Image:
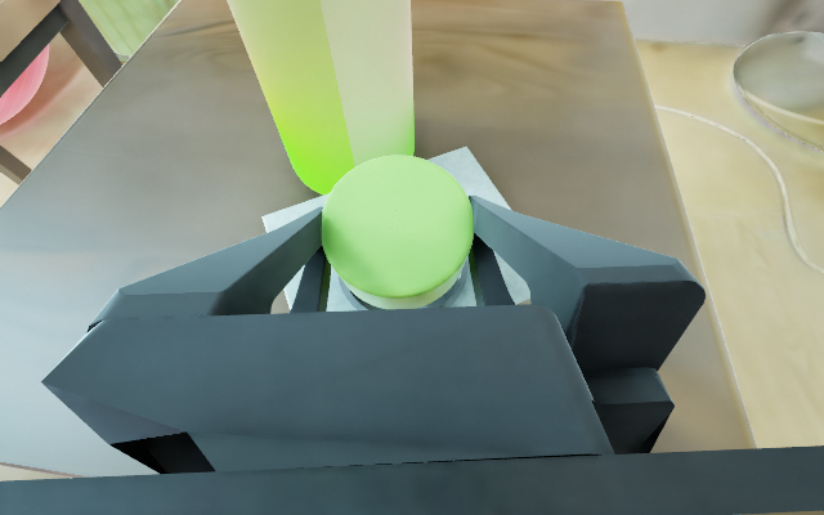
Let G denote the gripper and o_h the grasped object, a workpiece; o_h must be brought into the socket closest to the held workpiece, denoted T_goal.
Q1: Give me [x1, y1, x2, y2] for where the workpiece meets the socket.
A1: [230, 120, 470, 360]
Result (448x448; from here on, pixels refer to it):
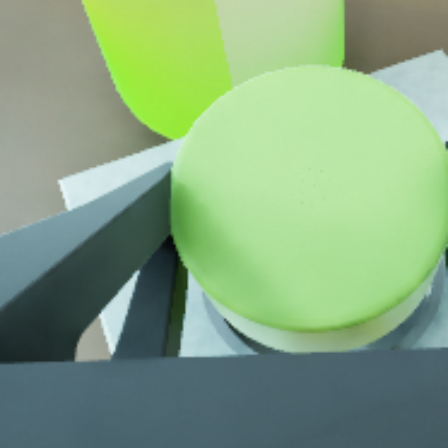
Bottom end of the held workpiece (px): (317, 233)
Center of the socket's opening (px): (322, 267)
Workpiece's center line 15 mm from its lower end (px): (313, 203)
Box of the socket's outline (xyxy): [212, 178, 432, 370]
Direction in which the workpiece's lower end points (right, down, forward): [0.01, 0.31, 0.95]
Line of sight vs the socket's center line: 29°
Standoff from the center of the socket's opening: 22.4 mm
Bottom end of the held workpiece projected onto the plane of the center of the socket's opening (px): (321, 285)

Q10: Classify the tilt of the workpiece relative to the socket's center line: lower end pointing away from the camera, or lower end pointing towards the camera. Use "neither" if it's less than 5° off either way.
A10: Away

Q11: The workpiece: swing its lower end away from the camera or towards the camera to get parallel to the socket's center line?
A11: Towards

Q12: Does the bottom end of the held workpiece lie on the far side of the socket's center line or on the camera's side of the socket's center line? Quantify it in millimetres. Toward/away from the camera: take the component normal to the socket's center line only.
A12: 4.6 mm to the camera's side
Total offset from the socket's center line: 4.6 mm
